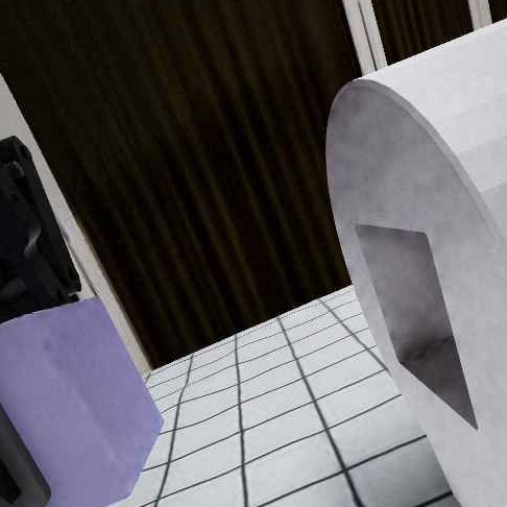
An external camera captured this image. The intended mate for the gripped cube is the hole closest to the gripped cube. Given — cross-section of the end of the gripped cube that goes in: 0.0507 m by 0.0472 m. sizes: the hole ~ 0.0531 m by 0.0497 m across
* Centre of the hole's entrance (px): [408, 314]
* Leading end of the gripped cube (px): [114, 380]
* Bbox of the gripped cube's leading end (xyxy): [27, 294, 167, 497]
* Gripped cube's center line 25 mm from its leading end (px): [29, 416]
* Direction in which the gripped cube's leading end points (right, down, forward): [0.92, -0.39, 0.03]
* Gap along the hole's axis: 81.3 mm
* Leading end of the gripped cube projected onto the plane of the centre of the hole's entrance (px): [384, 266]
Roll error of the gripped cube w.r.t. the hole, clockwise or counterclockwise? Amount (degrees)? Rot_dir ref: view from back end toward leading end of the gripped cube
Counterclockwise, 7 deg
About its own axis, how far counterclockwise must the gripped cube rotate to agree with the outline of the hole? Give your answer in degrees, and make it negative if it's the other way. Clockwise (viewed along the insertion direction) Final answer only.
-7
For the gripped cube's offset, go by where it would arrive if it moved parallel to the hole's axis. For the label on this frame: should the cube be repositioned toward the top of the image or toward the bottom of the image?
Bottom
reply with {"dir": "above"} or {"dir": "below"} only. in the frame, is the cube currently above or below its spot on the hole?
{"dir": "above"}
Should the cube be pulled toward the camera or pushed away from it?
pulled
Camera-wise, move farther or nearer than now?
Nearer
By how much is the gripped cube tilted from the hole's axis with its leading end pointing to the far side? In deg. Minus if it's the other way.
0
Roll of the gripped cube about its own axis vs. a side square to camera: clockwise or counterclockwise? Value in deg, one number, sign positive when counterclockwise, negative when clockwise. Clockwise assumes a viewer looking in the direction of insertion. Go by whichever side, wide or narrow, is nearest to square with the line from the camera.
-8
